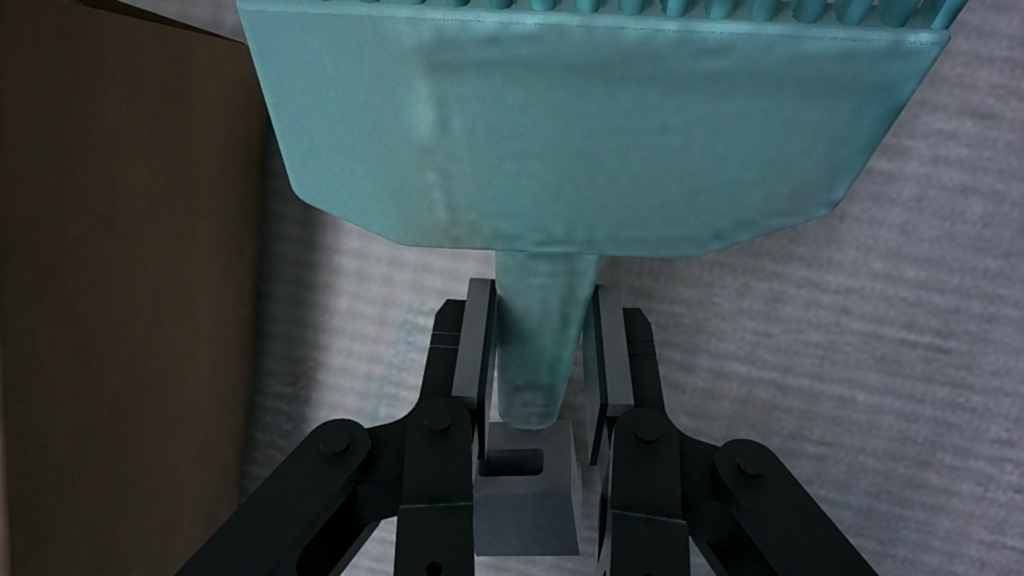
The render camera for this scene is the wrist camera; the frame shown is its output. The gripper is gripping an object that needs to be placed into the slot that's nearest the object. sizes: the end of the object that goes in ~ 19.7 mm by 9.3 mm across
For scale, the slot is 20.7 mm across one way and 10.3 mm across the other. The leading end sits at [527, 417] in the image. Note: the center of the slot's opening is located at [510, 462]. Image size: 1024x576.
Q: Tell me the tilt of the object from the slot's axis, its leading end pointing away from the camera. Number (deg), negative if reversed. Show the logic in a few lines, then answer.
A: Leading end at [527, 417]
50 mm back along its center line: [539, 319]
If it were straight, that would be at [503, 291]
The difference has a component of 29.1 px nearer to the camera
At about 2.52 px/mm, that's 29.1 / 2.52 = 11.5 mm
Its back end leans asin(11.5 / 50) = 13° that way, so its leading end points further from the camera
Final answer: +13
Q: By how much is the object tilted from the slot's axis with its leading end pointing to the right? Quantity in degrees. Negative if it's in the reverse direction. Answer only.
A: -8
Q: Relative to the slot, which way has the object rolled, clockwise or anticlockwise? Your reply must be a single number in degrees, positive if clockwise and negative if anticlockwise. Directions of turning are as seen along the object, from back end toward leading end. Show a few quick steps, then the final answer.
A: Across its leading end, its midline runs from [510, 416] to [544, 418]
Matched to the slot, that would run from [510, 416] to [544, 419]
So it's rolled about 1° anticlockwise
Final answer: -1
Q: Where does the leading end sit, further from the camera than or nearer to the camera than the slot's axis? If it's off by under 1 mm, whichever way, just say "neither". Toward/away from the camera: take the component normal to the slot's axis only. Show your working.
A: Leading end at [527, 417], slot at [510, 462]
Gap along the axis ≈ 14.9 mm
Pushed straight in, it lands at [532, 448]
Its miss has a component of 9.1 px further from the camera
Scale that way ≈ 2.55 px/mm
Offset = 9.1 / 2.55 = 3.6 mm
Final answer: further
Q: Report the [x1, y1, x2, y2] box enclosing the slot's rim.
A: [476, 448, 544, 476]
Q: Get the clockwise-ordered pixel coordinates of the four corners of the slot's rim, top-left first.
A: [480, 450], [544, 448], [543, 475], [476, 476]
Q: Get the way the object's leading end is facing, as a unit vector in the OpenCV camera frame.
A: [-0.04, 0.64, 0.77]
